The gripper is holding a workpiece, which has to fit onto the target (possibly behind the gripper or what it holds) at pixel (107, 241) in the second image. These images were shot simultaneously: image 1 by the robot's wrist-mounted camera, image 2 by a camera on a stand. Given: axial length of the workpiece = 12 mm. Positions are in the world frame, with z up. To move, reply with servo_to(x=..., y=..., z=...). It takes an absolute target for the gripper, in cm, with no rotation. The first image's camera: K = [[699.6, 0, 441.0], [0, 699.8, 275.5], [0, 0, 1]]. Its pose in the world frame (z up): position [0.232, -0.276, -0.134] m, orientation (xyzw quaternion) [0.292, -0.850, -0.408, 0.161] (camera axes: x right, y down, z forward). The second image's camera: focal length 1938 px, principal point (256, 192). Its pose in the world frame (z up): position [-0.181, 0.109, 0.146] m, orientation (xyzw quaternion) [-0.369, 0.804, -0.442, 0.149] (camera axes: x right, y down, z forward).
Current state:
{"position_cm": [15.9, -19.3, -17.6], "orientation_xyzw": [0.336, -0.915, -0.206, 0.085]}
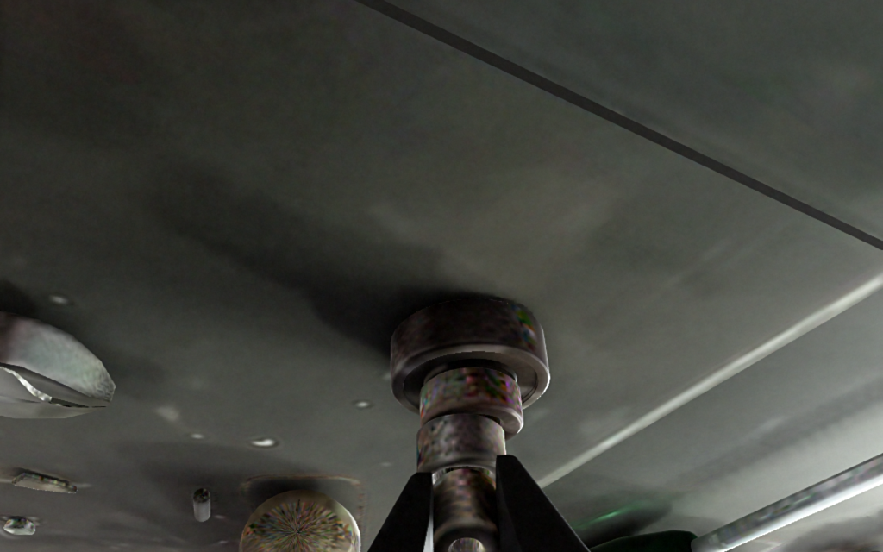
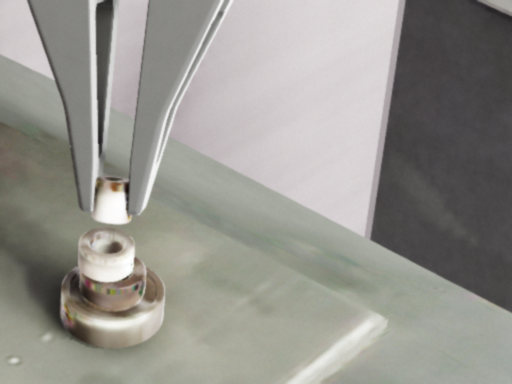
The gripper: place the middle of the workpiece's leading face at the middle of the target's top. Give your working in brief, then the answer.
Now at [15.9, -19.3, -17.6]
Move by [-0.3, 0.4, -0.4]
x: 15.9 - 0.3 = 15.6
y: -19.3 + 0.4 = -18.9
z: -17.6 - 0.4 = -18.0
=> servo_to(x=15.6, y=-18.9, z=-18.0)
